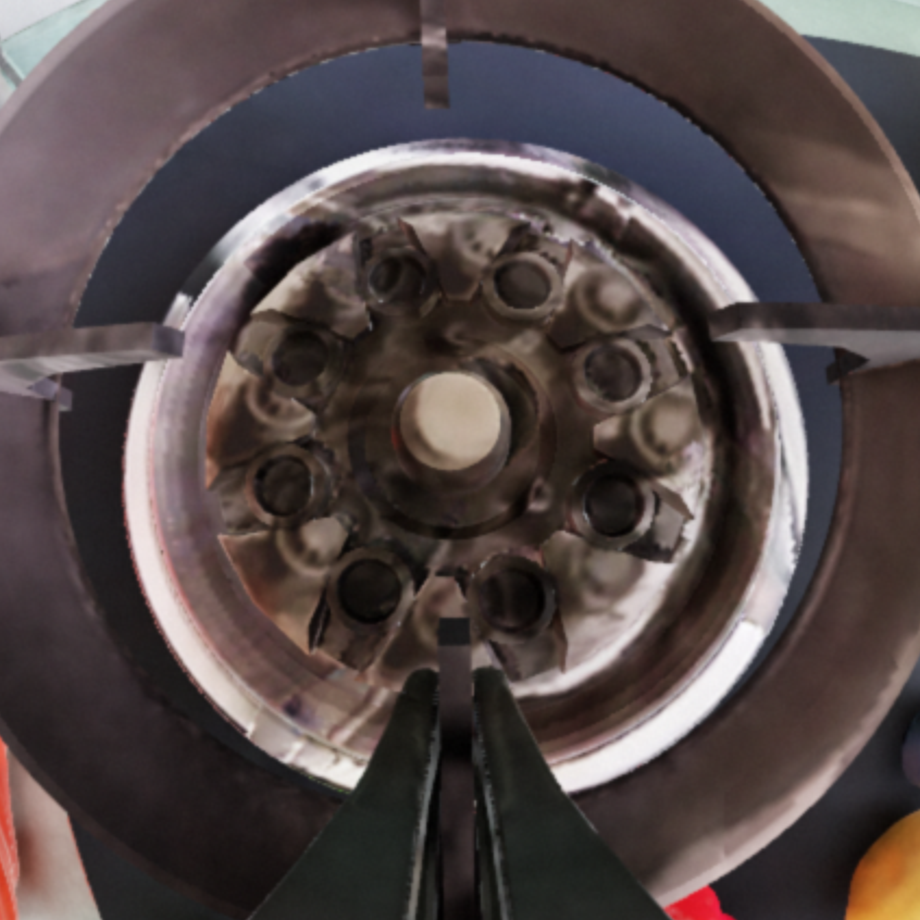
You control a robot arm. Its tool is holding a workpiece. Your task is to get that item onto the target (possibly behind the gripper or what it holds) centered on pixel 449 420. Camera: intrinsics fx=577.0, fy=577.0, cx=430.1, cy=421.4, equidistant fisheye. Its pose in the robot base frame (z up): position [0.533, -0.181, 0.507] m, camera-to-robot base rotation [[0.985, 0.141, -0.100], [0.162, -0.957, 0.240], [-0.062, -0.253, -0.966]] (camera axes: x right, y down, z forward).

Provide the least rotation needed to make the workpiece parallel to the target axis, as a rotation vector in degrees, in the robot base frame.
[-6, -2, 0]
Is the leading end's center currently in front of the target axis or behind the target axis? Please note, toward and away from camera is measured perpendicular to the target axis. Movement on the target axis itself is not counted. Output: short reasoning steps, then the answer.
Leading end at [448, 384], target at [449, 420]
Gap along the axis ≈ 15.7 mm
Pushed straight on, it lands at [450, 403]
Its miss has a component of 16.4 px away from the viewer
Scale that way ≈ 3.72 px/mm
Offset = 16.4 / 3.72 = 4.4 mm
=> behind
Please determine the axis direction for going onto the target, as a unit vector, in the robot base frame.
[0.00, 0.00, -1.00]
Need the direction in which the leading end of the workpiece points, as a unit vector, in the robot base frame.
[-0.04, 0.10, -0.99]
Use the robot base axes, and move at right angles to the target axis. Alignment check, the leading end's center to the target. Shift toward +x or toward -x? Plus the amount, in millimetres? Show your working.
Move to the right ≈ -0.6 mm, along [0.97, 0.26, 0.00]
Move away from the viewer ≈ -4.4 mm, along [-0.26, 0.97, 0.00]
x: -0.6 × 0.97 + -4.4 × -0.26 = 0.6 mm
=> +x, 0.6 mm
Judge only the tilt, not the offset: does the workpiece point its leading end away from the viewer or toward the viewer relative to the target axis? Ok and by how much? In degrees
away, 6°
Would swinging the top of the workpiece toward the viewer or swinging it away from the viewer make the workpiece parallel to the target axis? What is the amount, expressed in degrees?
away, 6°
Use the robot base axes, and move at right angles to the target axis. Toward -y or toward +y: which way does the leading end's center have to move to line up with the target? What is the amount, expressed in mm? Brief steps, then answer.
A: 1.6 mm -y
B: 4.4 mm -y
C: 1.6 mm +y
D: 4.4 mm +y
Move to the right ≈ -0.6 mm, along [0.97, 0.26, 0.00]
Move away from the viewer ≈ -4.4 mm, along [-0.26, 0.97, 0.00]
y: -0.6 × 0.26 + -4.4 × 0.97 = -4.4 mm
=> B
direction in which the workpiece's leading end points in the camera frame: [0.04, 0.15, 0.99]
